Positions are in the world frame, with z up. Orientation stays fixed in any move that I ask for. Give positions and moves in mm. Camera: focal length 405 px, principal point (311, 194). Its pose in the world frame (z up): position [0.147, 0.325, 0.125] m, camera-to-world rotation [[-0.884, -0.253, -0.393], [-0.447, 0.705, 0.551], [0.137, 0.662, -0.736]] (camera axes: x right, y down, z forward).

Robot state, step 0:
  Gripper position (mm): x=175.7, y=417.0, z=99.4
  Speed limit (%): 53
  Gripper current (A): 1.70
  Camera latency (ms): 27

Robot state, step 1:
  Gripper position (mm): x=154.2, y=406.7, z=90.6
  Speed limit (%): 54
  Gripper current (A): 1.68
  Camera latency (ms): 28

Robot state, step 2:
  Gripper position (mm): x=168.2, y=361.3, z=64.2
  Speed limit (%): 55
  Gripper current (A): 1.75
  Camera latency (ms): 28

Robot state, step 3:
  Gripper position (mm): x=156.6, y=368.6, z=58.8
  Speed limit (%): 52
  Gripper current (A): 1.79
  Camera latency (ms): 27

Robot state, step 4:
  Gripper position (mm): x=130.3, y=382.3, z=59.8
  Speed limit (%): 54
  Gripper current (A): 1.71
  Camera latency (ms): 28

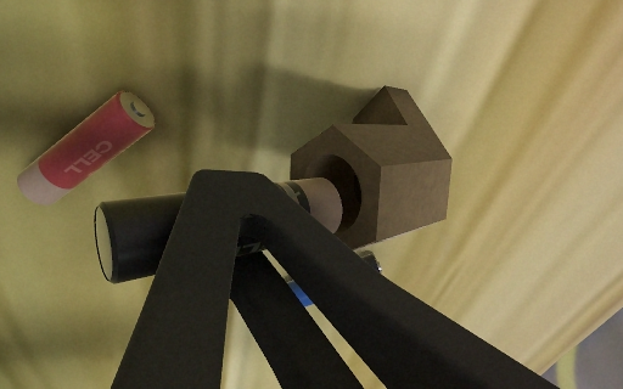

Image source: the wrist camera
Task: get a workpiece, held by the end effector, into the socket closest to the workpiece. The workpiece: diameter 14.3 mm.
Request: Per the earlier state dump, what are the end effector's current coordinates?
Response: x=130.3, y=382.3, z=59.8
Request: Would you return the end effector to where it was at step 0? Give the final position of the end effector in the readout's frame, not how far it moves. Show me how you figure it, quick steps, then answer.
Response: Now at x=130.3, y=382.3, z=59.8
Move by x=45.4, y=34.7, z=39.6
x: 130.3 + 45.4 = 175.7
y: 382.3 + 34.7 = 417.0
z: 59.8 + 39.6 = 99.4
Final answer: x=175.7, y=417.0, z=99.4
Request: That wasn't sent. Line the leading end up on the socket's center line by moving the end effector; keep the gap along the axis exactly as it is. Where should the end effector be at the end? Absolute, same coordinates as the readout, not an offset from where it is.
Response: x=131.3, y=380.4, z=58.0
